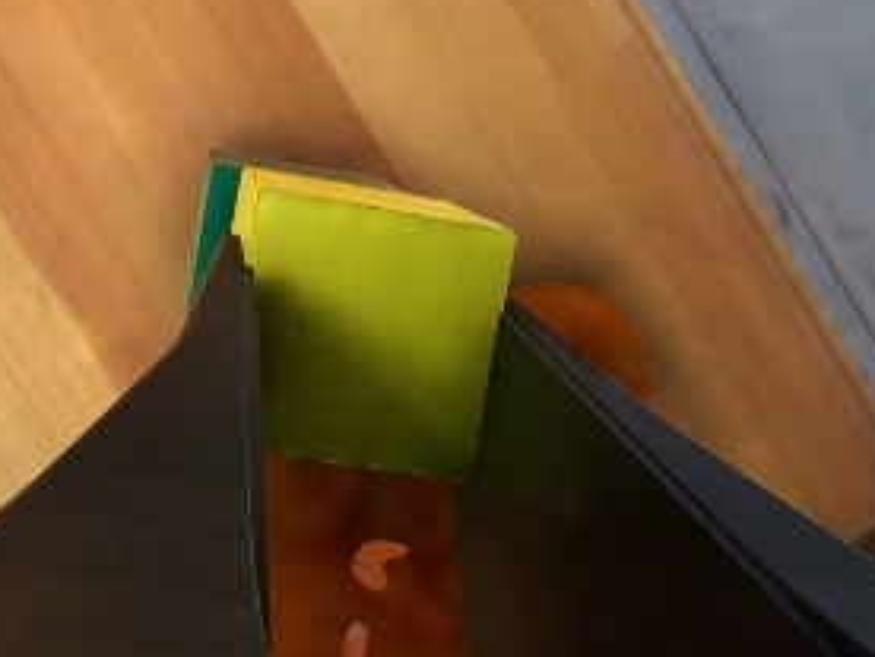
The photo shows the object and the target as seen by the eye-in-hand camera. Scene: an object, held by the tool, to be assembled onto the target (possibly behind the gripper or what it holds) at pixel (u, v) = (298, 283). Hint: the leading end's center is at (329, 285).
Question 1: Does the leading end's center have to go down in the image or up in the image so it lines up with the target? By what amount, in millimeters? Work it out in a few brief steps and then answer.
Leading end at (329, 285), target at (298, 283)
Gap along the axis ≈ 2.6 mm
Pushed straight on, it lands at (326, 281)
Its miss has a component of 2.1 px up in the image
Scale that way ≈ 7.13 px/mm
Offset = 2.1 / 7.13 = 0.3 mm
Answer: Down, 0.3 mm
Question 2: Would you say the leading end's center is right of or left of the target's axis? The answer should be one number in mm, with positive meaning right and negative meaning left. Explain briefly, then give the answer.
Leading end at (329, 285), target at (298, 283)
Gap along the axis ≈ 2.6 mm
Pushed straight on, it lands at (326, 281)
Its miss has a component of 28.1 px right
Scale that way ≈ 7.08 px/mm
Offset = 28.1 / 7.08 = 4.0 mm
Answer: 4.0
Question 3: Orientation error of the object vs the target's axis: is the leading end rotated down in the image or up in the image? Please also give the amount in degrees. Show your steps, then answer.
Leading end at (329, 285)
20 mm back along its center line: (354, 318)
If it were straight, that would be at (352, 320)
The difference has a component of 1.7 px up in the image
At about 8.46 px/mm, that's 1.7 / 8.46 = 0.2 mm
Its back end leans asin(0.2 / 20) = 1° that way, so its leading end points down in the image
Answer: Down, 1 degree
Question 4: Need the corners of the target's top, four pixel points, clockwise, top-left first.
(212, 162), (418, 196), (383, 403), (176, 373)
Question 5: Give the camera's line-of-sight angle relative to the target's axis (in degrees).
13 degrees
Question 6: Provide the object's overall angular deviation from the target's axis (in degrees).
1 degree
